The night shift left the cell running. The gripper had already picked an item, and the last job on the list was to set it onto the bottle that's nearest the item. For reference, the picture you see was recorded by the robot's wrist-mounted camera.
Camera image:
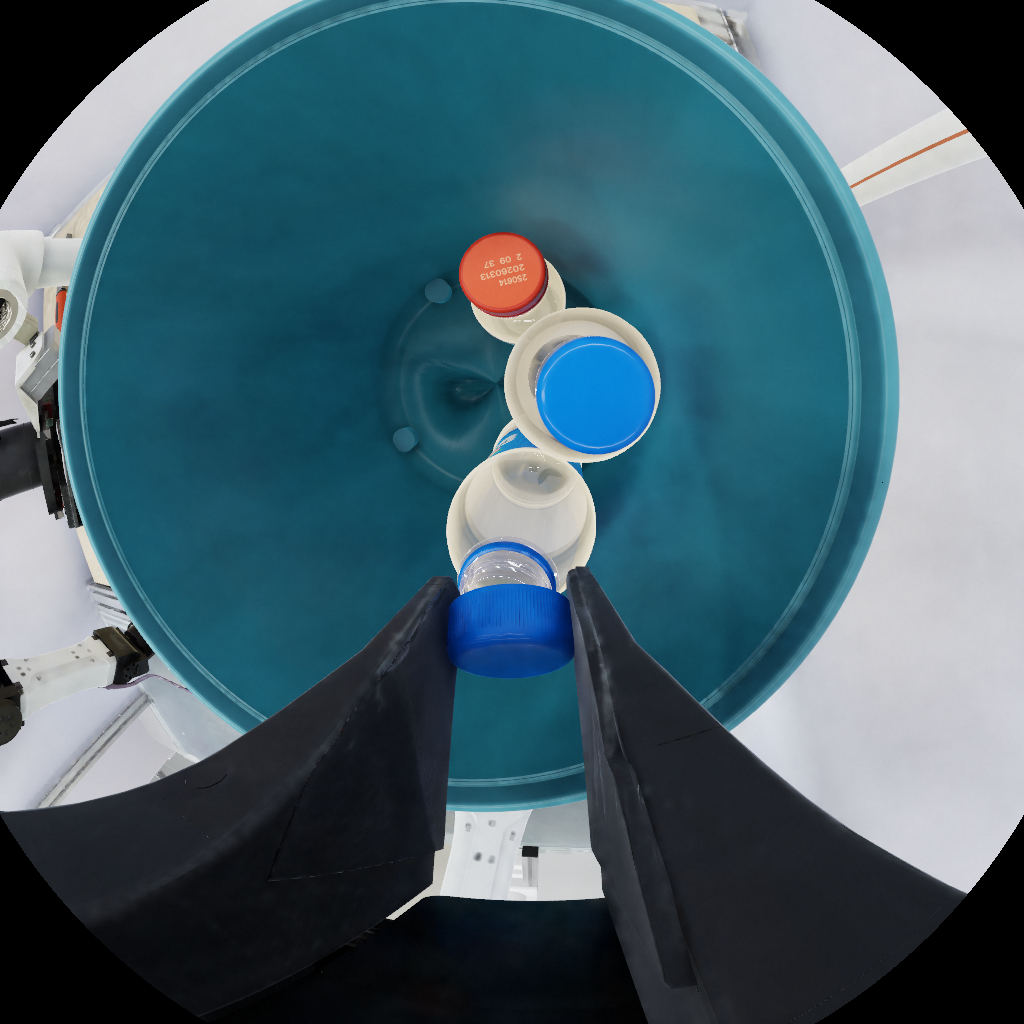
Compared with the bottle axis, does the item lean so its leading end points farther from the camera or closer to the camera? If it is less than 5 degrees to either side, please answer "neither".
Closer
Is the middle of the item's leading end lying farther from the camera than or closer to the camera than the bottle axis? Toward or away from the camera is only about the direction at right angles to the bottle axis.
Closer
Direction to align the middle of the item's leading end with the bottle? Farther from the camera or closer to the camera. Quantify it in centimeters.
0.81 cm farther
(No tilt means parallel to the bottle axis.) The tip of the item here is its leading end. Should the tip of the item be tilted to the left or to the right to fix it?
The tip should be tilted to the right.
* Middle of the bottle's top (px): (501, 612)
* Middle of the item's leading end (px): (510, 613)
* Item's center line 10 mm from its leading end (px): (511, 651)
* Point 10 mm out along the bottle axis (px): (496, 633)
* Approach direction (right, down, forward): [0.11, -0.35, 0.93]
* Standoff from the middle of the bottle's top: 1.14 cm
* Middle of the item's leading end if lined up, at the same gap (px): (495, 636)
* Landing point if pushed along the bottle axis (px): (515, 590)
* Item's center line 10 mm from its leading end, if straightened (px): (505, 638)
